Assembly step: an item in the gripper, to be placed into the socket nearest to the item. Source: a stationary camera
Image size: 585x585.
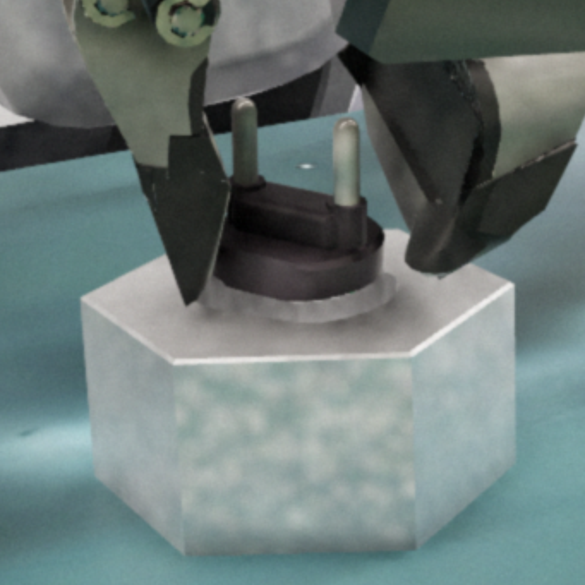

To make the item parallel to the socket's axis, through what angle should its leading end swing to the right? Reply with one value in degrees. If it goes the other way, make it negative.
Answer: 1
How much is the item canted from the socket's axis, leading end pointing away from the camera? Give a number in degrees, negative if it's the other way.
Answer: 5
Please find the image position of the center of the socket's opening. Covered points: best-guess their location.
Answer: (296, 288)
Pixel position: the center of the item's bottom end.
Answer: (296, 269)
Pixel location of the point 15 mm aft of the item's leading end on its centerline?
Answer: (295, 184)
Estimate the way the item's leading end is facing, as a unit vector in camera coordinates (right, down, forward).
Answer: [0.01, 0.92, 0.40]
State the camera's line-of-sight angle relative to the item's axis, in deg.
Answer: 66
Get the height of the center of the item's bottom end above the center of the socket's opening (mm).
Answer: 3.3
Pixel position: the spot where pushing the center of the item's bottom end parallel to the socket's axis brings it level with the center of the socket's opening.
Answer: (297, 288)
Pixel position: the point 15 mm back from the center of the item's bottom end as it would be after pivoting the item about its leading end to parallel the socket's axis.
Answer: (292, 182)
